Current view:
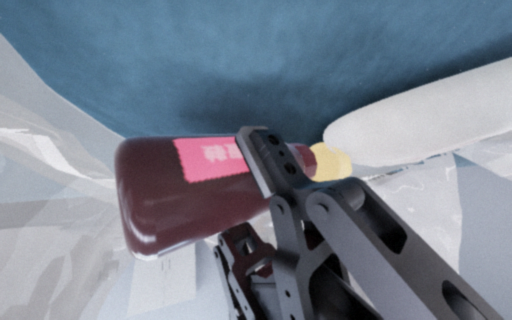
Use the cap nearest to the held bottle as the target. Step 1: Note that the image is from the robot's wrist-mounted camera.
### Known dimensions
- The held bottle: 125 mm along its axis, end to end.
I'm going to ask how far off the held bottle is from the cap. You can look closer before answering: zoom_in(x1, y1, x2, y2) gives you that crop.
zoom_in(120, 30, 390, 300)
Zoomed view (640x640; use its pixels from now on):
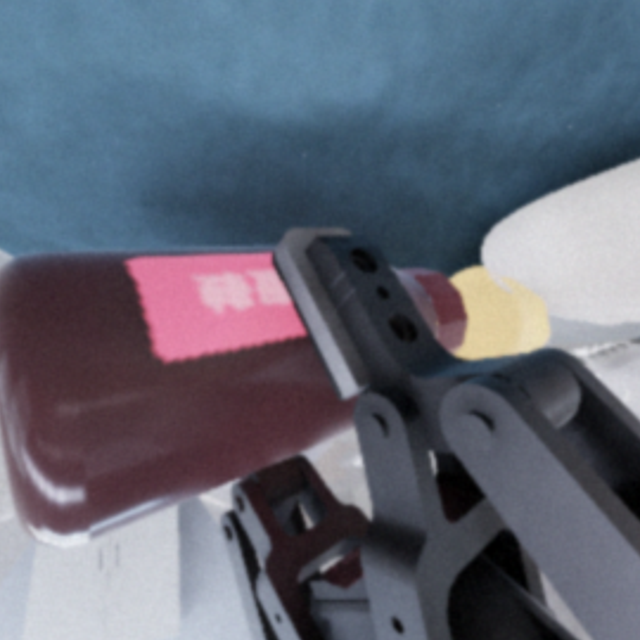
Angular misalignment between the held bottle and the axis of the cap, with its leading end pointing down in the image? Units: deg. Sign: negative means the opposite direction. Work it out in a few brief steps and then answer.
Leading end at [423, 316]
50 mm back along its center line: [320, 338]
If it were straight, that would be at [312, 298]
The difference has a component of 37.7 px down in the image
At about 3.26 px/mm, that's 37.7 / 3.26 = 11.6 mm
Its back end leans asin(11.6 / 50) = 13° that way, so its leading end points up in the image
So: -13
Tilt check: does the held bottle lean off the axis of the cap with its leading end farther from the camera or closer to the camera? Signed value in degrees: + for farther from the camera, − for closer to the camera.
7
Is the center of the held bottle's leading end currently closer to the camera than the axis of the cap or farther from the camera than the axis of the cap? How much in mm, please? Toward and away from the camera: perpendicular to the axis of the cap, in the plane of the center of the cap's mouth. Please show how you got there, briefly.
Leading end at [423, 316], cap at [471, 320]
Gap along the axis ≈ 18.7 mm
Pushed straight in, it lands at [455, 322]
Its miss has a component of 15.2 px farther from the camera
Scale that way ≈ 2.12 px/mm
Offset = 15.2 / 2.12 = 7.2 mm
So: 7.2 mm farther
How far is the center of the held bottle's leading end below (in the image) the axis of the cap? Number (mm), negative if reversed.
2.0
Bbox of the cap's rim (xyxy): [432, 271, 518, 369]
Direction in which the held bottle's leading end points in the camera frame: [0.78, -0.12, 0.62]
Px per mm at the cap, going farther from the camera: 2.2
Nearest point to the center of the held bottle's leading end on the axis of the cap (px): [439, 314]
